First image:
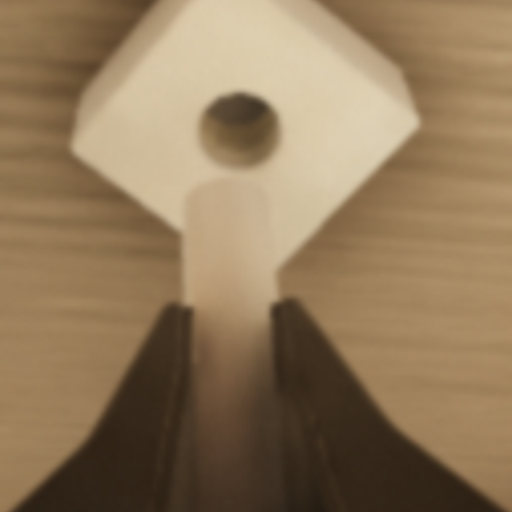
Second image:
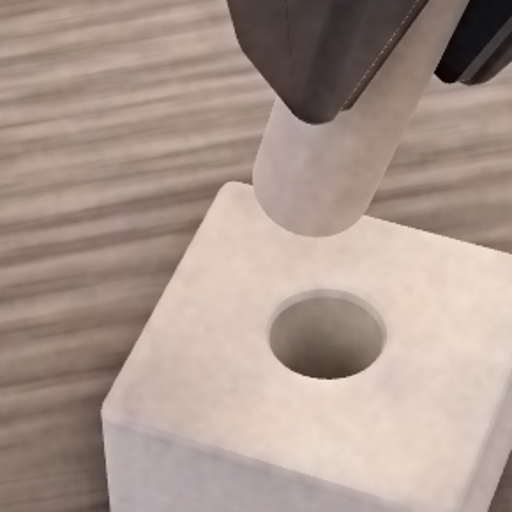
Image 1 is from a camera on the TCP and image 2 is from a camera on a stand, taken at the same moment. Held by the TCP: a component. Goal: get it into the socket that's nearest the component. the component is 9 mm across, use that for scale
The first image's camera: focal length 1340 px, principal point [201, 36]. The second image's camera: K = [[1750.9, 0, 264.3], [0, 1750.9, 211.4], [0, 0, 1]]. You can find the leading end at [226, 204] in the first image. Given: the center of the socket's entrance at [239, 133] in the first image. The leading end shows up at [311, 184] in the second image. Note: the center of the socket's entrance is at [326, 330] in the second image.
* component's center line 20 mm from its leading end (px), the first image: [234, 371]
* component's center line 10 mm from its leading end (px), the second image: [336, 122]

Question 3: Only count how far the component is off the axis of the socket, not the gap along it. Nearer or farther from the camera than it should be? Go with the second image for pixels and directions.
nearer

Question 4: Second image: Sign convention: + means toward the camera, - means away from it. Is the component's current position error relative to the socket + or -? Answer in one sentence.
The error is +.
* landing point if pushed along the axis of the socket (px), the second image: [306, 338]
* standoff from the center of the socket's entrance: 17.2 mm
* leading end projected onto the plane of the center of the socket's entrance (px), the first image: [223, 136]

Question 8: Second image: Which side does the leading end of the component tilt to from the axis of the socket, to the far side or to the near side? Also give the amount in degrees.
far side, 21°

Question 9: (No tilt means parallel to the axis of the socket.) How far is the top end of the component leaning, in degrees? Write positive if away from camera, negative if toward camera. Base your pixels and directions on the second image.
-21°

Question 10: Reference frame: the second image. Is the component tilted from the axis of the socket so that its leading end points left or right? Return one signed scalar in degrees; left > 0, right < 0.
9

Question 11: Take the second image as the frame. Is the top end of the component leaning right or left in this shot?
Right.
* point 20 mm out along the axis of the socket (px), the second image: [334, 148]
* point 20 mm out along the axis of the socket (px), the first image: [244, 214]

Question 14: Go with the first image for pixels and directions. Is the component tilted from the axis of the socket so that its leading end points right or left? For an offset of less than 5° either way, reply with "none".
none
